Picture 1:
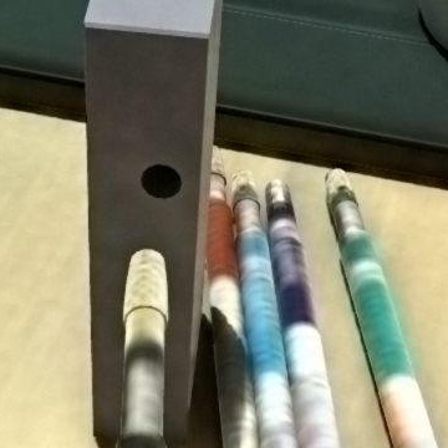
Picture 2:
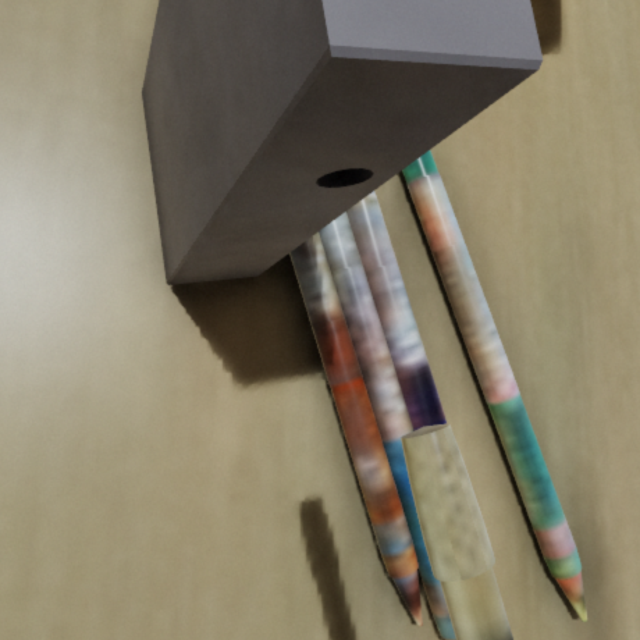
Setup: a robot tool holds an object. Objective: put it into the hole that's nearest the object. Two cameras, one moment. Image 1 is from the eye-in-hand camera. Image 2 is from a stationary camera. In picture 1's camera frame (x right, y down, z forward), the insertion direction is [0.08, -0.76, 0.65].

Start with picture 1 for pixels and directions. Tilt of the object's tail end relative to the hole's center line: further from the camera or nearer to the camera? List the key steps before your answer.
If it were straight, the object would be seen about 40° from end-on
It's seen about 37° from end-on
Its tail end leans 40 - 37 = 3° nearer to the camera, so its leading end points further from the camera
Answer: nearer

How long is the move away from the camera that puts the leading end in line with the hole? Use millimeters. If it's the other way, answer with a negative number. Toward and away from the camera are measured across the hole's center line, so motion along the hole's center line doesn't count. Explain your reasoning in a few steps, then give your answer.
Picture 1: leading end at x=147, y=261, hole at x=161, y=181
Picture 2: leading end at x=423, y=426, hole at x=344, y=178
Let g be the gap along the axis, d the offset away from picture 1's camera, and s the offset to the right in picture 1
s ≈ 0.1 mm
In picture 1 it looks 12.6 mm out along the axis: 0.6 g + 0.8 d = 12.6
In picture 2 it looks 27.9 mm out along the axis: 0.96 g + 0.24 d + 0.15 s = 27.9
Solving: g = 30.9 mm, d = -7.4 mm
Answer: 7.4
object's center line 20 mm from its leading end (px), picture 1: x=144, y=343
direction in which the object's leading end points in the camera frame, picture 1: [-0.01, -0.73, 0.69]
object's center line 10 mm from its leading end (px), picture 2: x=450, y=517
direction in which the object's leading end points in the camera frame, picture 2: [-0.27, -0.95, 0.13]
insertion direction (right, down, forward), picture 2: [-0.17, -0.98, 0.12]
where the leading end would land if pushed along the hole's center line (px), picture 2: x=376, y=157
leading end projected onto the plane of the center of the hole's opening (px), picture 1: x=167, y=146
